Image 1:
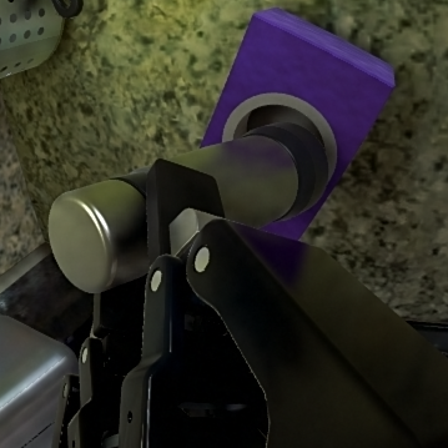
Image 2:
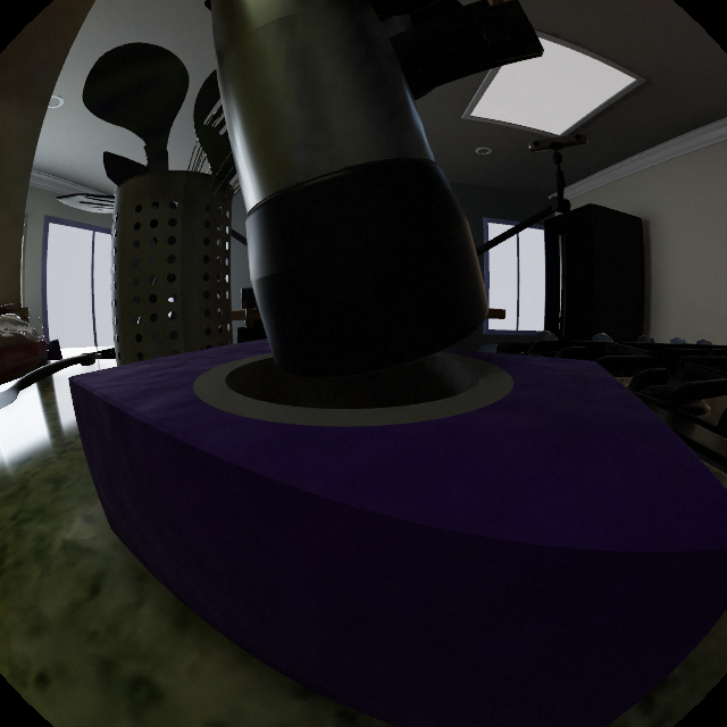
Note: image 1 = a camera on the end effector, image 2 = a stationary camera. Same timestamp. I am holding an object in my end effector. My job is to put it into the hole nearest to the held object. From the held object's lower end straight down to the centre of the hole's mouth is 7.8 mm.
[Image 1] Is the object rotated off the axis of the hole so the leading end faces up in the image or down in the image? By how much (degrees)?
Down, 13°
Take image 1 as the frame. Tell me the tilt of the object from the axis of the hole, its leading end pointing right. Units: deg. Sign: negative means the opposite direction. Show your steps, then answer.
Leading end at x=286, y=168
50 mm back along its center line: x=240, y=185
If it were straight, that would be at x=258, y=215
The difference has a component of 22.3 px left
At about 2.14 px/mm, that's 22.3 / 2.14 = 10.4 mm
Its rear end leans asin(10.4 / 50) = 12° that way, so its leading end points right
So: 12
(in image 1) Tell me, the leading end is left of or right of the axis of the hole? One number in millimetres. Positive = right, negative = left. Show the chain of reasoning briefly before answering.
Leading end at x=286, y=168, hole at x=277, y=151
Gap along the axis ≈ 7.8 mm
Pushed straight in, it lands at x=289, y=162
Its miss has a component of 12.9 px right
Scale that way ≈ 1.7 px/mm
Offset = 12.9 / 1.7 = 7.6 mm
So: 7.6
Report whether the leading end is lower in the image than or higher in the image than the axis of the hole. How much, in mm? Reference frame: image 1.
Lower, 5.6 mm
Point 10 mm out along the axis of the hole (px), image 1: x=272, y=158
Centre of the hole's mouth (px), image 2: x=353, y=368
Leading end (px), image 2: x=380, y=330
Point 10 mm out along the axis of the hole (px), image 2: x=352, y=323
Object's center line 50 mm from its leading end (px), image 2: x=324, y=128
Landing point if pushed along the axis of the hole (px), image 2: x=380, y=362
